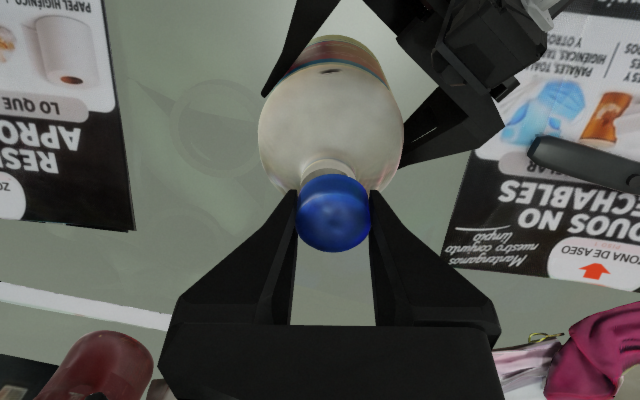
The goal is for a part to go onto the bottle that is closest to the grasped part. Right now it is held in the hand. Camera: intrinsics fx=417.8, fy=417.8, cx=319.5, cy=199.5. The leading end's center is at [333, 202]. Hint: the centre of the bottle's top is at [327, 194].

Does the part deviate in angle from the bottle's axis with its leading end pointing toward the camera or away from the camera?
toward
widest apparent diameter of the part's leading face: 71 px
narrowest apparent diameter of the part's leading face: 55 px
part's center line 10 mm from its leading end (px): [333, 219]
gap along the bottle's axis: 7.1 mm
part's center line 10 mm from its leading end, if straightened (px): [332, 215]
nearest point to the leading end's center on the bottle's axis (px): [327, 203]
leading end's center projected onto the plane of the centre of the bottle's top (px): [333, 194]
